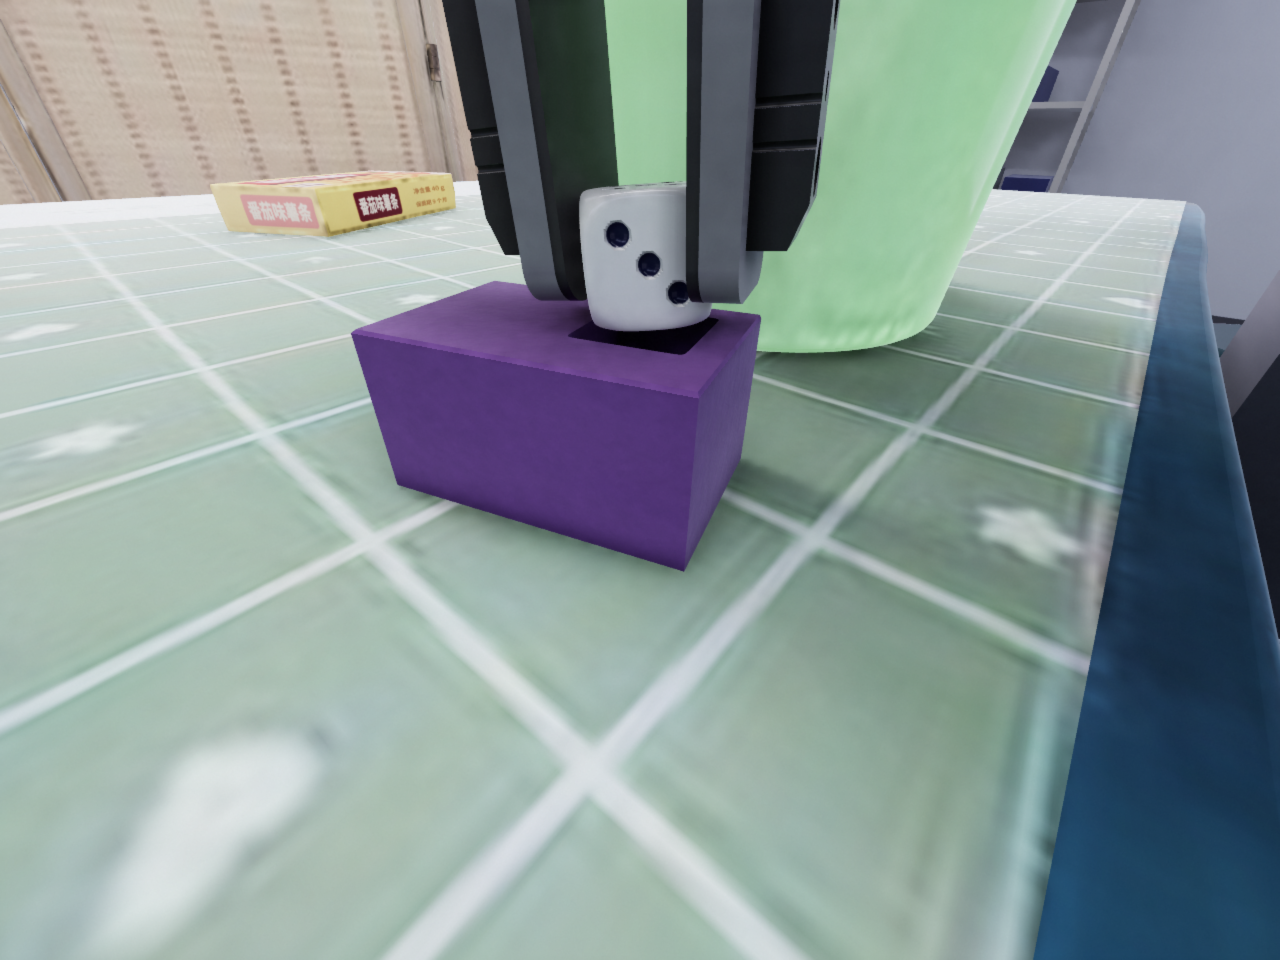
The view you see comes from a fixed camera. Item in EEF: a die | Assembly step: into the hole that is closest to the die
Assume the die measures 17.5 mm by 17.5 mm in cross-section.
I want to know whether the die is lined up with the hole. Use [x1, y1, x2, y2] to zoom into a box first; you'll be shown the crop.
[480, 110, 760, 390]
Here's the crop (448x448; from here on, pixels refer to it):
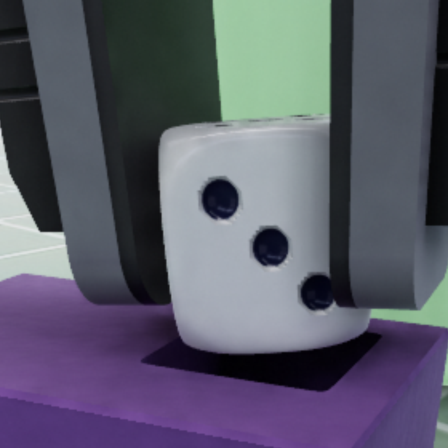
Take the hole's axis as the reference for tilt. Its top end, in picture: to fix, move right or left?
right
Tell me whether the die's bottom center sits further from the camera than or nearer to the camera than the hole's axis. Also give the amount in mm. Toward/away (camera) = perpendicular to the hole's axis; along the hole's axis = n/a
further, 1 mm
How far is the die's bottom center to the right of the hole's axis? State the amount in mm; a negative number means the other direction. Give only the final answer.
1
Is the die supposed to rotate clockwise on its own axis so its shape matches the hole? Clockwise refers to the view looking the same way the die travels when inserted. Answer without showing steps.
yes
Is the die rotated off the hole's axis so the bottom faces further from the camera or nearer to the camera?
nearer
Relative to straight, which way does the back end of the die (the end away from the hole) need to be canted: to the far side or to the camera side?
Camera side
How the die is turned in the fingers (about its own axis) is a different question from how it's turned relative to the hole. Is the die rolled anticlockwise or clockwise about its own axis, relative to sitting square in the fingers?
anticlockwise
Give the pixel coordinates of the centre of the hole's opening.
[266, 347]
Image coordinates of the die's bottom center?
[273, 330]
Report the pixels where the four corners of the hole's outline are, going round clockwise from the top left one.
[135, 362], [220, 312], [385, 334], [326, 393]
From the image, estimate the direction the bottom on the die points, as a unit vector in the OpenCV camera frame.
[0.06, 0.85, 0.53]
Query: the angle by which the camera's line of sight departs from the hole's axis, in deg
73 degrees
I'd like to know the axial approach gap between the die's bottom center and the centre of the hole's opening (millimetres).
1 mm
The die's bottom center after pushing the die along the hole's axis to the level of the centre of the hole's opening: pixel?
[273, 343]
